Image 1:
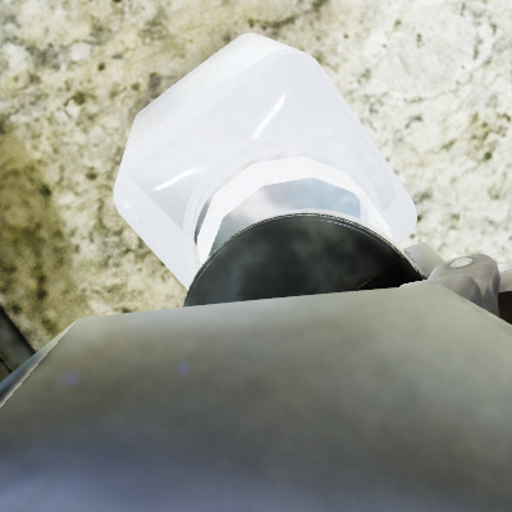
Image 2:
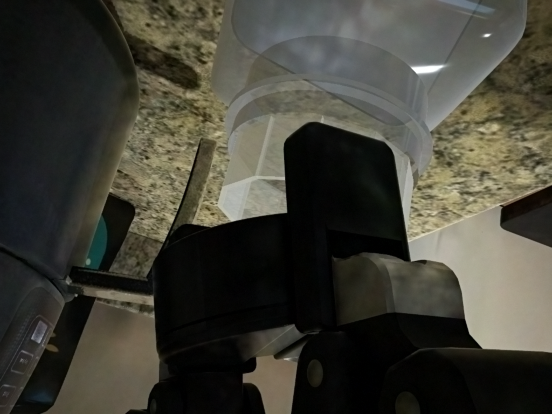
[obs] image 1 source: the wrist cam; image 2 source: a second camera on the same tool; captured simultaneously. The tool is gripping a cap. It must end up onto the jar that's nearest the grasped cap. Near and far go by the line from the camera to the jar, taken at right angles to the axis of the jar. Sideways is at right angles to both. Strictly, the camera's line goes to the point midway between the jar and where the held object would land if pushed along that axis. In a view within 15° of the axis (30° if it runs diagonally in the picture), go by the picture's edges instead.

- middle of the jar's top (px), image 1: [299, 267]
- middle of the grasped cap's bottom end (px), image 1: [312, 325]
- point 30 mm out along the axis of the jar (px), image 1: [325, 323]
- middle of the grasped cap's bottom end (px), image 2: [271, 254]
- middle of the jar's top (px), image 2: [309, 222]
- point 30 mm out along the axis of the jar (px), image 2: [284, 343]
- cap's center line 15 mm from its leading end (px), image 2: [281, 320]
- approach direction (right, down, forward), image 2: [0.22, -0.90, 0.39]
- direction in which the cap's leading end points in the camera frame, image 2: [-0.14, -0.92, 0.37]
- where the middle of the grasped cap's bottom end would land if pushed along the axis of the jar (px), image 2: [282, 206]
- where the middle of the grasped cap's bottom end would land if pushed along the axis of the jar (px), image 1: [302, 303]
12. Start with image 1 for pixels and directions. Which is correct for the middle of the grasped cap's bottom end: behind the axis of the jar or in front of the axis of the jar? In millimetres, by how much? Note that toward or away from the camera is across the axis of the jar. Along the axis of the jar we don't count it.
9.1 mm behind
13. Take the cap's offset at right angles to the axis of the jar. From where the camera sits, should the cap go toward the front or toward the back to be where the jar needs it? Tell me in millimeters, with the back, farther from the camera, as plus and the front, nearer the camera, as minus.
-9.1 mm
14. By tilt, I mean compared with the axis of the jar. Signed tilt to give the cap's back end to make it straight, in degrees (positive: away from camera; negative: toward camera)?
+19°
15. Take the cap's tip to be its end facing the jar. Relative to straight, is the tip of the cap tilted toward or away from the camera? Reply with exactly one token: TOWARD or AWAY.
AWAY
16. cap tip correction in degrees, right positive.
-8
